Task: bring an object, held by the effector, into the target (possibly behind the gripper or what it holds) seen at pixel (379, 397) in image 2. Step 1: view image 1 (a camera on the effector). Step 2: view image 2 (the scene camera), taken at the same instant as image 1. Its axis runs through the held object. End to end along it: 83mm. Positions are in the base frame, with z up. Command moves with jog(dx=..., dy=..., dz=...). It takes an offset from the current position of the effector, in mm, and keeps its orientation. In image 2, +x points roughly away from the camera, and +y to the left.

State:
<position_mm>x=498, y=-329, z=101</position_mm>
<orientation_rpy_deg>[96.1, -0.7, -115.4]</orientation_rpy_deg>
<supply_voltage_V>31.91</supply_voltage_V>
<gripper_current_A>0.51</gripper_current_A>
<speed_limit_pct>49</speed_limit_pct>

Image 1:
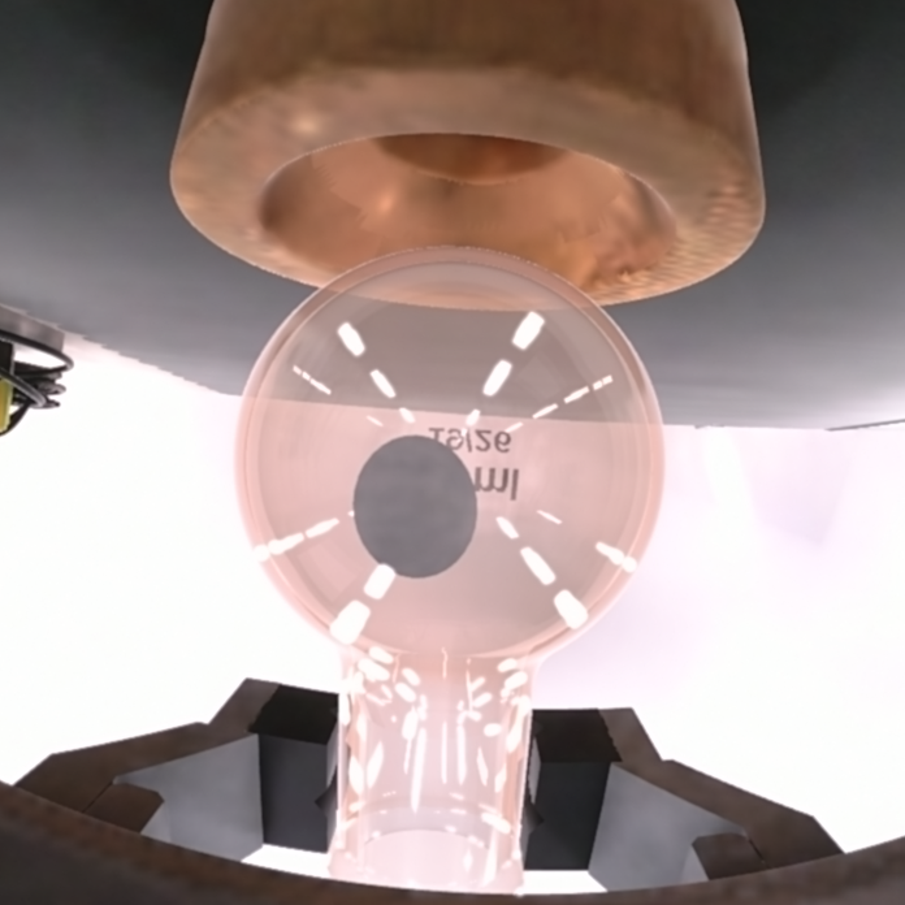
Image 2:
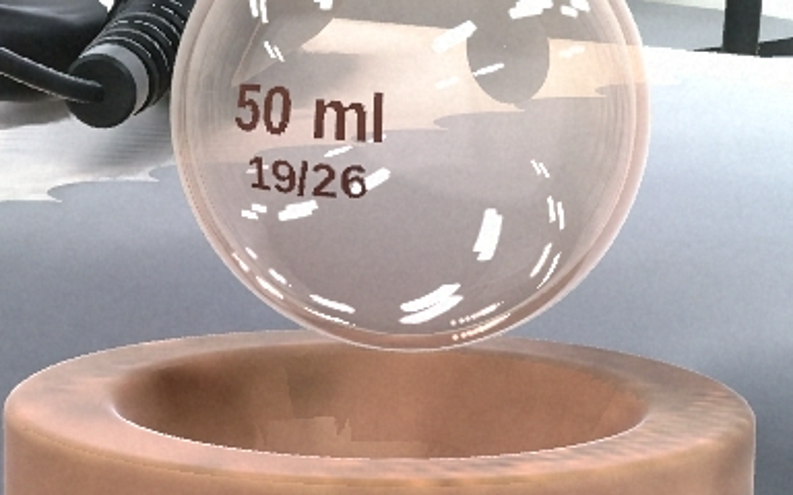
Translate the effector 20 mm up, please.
jog(dx=0, dy=0, dz=20)
